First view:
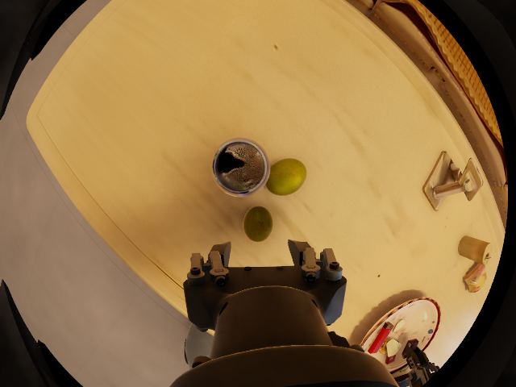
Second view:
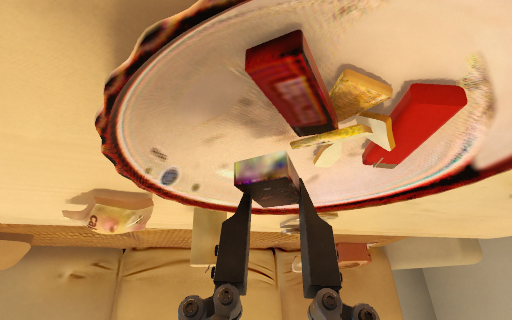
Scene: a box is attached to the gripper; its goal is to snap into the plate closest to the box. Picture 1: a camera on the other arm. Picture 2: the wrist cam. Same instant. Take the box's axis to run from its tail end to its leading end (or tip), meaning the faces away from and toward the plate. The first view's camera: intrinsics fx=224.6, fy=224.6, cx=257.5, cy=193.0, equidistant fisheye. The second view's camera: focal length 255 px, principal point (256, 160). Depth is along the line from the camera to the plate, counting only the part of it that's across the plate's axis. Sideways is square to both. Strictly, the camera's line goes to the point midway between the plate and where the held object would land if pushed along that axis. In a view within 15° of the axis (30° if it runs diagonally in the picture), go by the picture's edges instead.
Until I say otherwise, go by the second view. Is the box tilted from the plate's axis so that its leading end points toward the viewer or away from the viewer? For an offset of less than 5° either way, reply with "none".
none

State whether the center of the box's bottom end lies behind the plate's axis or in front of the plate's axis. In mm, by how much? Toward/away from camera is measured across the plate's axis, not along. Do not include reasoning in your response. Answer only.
13.2 mm in front

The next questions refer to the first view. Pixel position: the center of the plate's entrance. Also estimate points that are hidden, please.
(401, 342)

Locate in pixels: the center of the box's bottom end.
(409, 346)

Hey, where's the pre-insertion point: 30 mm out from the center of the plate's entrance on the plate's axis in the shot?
(408, 350)

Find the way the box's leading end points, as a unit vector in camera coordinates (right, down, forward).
[-0.02, -0.09, 1.00]

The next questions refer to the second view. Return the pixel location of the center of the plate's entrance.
(321, 168)

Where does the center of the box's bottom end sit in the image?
(270, 173)

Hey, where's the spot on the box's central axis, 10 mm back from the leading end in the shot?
(272, 190)

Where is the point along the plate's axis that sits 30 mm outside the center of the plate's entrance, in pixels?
(329, 219)

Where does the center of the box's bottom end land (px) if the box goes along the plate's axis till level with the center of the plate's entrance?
(270, 165)

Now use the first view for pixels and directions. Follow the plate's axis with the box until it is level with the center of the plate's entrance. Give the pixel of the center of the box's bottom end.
(407, 345)

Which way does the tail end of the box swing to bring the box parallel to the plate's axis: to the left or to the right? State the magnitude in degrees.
0.5° right

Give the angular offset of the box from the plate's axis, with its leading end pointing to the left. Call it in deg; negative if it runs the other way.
-0.5

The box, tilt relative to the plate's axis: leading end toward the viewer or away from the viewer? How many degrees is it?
0.2° toward
